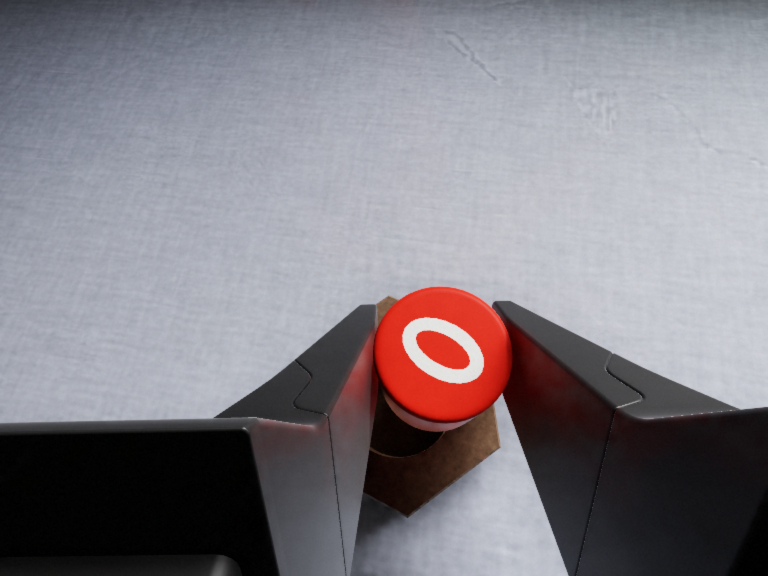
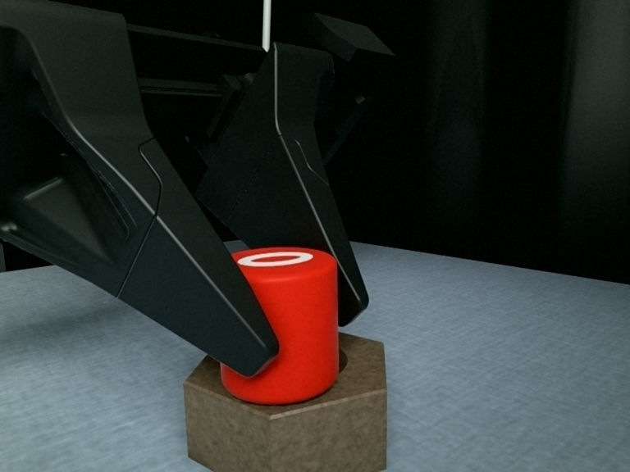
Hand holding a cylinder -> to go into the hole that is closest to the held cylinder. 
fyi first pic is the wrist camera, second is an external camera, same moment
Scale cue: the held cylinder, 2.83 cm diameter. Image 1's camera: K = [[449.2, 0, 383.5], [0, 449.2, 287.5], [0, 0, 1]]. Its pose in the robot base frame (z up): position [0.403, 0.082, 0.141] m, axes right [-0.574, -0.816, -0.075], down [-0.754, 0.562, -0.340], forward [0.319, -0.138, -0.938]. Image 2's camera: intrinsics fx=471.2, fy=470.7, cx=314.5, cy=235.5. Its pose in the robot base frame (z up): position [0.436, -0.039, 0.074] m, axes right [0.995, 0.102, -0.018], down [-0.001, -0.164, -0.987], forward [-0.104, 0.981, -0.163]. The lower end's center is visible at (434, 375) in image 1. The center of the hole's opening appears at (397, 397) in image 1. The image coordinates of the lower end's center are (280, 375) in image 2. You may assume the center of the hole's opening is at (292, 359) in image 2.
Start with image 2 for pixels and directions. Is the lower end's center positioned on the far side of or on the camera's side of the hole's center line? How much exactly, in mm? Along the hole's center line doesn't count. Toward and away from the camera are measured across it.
camera's side, 10.7 mm
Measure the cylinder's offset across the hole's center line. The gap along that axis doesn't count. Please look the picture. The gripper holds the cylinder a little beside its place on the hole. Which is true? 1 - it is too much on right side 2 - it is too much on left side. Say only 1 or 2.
2
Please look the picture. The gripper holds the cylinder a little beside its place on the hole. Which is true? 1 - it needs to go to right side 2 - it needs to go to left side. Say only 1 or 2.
1
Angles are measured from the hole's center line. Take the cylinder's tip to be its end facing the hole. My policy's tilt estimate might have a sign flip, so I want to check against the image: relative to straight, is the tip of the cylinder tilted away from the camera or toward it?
The tip is tilted away from the camera.
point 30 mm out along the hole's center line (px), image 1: (390, 380)
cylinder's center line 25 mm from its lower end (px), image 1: (441, 354)
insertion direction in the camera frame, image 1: [0.07, 0.34, 0.94]
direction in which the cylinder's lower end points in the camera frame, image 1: [0.04, 0.36, 0.93]
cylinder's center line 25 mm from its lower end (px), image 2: (276, 276)
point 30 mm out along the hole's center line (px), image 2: (289, 249)
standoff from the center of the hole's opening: 0.9 mm
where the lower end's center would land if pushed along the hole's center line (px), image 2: (280, 378)
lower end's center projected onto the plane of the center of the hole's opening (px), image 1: (433, 375)
